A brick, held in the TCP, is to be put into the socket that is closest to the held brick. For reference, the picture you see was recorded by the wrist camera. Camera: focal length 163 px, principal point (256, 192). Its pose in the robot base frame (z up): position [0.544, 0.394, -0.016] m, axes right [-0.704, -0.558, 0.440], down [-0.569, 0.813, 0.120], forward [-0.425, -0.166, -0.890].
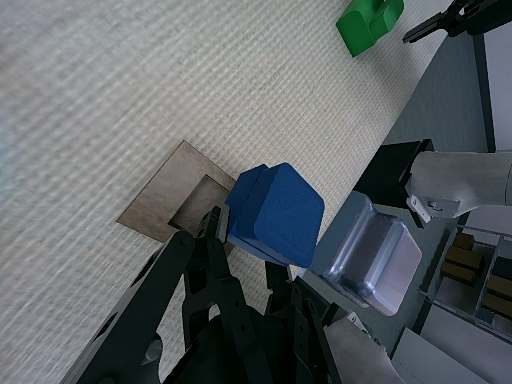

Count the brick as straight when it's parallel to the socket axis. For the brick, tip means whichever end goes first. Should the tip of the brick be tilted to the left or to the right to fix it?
The tip should be tilted to the right.
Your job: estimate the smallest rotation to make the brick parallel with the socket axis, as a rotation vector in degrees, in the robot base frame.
[-18, 0, 0]
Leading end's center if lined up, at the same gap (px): (219, 222)
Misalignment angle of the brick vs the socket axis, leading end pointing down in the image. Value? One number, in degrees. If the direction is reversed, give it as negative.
14
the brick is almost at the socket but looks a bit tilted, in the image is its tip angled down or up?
its tip is angled down.
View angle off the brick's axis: 35°
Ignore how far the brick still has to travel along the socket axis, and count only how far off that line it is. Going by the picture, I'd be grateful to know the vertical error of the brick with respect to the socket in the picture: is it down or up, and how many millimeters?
Up, 2.4 mm
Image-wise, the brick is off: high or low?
High
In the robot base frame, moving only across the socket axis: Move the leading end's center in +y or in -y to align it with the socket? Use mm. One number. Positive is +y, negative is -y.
21.2
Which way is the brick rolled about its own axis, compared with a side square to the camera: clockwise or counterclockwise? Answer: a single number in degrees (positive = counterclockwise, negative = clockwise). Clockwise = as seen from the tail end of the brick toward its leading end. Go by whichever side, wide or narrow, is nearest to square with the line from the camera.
-31
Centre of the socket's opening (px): (212, 213)
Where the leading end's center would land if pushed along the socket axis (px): (238, 208)
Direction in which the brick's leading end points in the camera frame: [-0.60, 0.13, 0.79]
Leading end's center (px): (250, 216)
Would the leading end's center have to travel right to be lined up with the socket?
No
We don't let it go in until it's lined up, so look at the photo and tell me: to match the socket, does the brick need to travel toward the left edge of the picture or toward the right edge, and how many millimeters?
Toward the left edge, 31.1 mm
